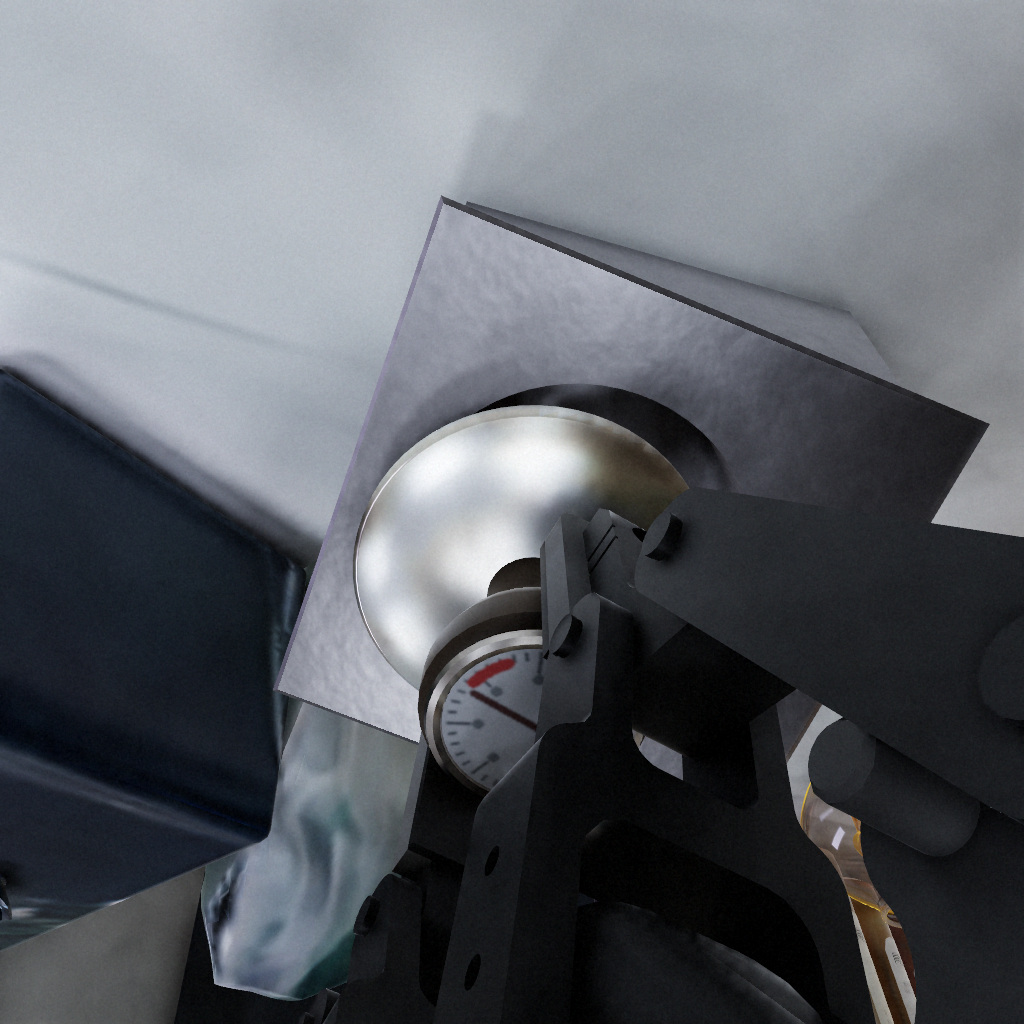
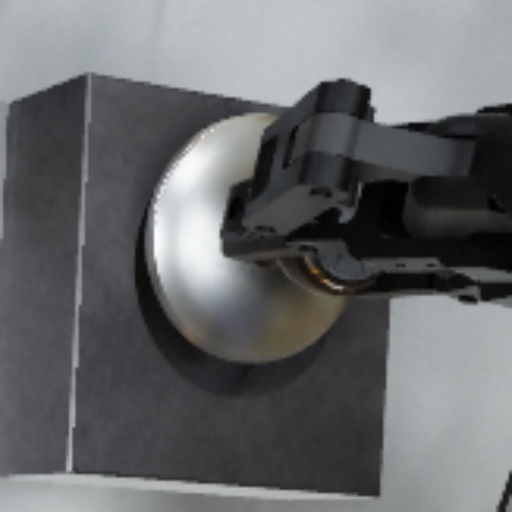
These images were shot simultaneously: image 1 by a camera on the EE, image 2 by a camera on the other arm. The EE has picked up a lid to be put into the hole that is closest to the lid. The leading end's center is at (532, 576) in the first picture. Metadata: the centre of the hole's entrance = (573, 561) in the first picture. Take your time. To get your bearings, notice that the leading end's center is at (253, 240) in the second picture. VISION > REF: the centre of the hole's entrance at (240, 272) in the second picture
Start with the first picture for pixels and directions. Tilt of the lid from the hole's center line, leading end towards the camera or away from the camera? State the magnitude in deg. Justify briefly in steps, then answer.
If it were straight, the lid would be seen about 22° from end-on
It's seen about 28° from end-on
Its back end leans 28 - 22 = 6° away from the camera, so its leading end points towards the camera
=> Towards, 6 deg
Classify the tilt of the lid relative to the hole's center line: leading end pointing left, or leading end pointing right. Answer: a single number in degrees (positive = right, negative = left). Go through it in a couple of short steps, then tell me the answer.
Leading end at (532, 576)
30 mm back along its center line: (533, 660)
If it were straight, that would be at (524, 643)
The difference has a component of 8.9 px right
At about 5.89 px/mm, that's 8.9 / 5.89 = 1.5 mm
Its back end leans asin(1.5 / 30) = 3° that way, so its leading end points left
=> -3
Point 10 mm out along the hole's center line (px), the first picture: (573, 579)
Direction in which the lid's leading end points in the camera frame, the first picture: [0.02, -0.40, 0.91]
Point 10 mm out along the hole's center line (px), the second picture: (261, 267)
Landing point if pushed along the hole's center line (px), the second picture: (233, 244)
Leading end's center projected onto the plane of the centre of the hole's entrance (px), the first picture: (533, 560)
